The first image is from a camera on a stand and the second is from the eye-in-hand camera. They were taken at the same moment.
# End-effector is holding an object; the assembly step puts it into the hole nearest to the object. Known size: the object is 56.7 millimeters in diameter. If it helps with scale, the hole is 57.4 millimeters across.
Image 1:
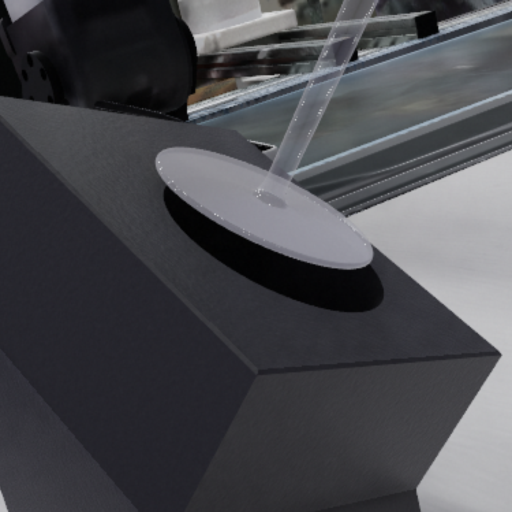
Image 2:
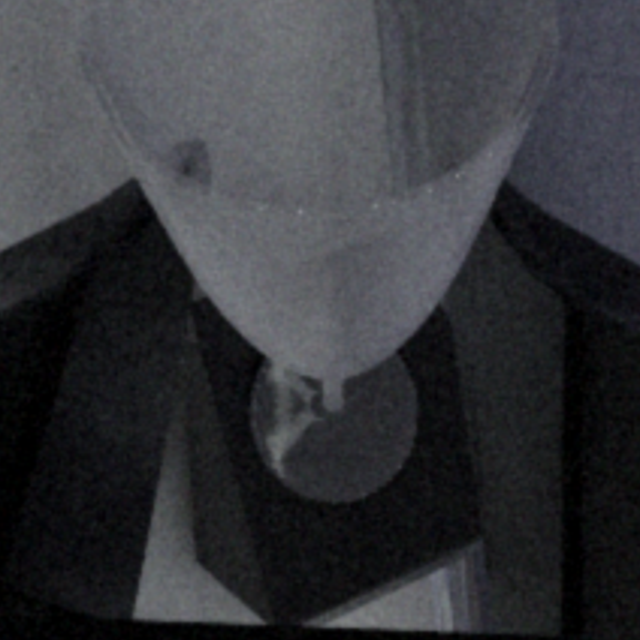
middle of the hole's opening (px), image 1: x=275, y=241
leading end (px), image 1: x=264, y=209
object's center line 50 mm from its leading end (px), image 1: x=357, y=10
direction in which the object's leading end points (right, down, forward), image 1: [-0.41, 0.82, 0.40]
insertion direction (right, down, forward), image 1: [-0.43, 0.79, 0.45]
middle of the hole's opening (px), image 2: x=329, y=382
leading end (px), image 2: x=333, y=406
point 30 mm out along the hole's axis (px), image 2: x=328, y=352
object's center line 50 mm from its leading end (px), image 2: x=331, y=365
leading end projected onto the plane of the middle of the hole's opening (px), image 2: x=333, y=409
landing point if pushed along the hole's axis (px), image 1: x=258, y=221
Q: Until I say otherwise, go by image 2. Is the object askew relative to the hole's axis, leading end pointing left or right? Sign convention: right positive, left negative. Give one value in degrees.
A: 0.4
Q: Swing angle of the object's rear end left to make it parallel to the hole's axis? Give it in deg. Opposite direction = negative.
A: -0.4
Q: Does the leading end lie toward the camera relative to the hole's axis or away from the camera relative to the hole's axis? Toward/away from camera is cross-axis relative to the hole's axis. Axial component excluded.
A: toward
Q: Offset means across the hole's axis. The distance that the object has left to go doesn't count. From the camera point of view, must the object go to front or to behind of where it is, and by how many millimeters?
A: To behind, 9.0 mm
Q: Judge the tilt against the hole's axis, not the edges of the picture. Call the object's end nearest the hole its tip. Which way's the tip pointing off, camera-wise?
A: Away from the camera.
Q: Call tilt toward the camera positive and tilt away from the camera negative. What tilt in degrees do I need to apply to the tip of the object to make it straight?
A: +3.3°
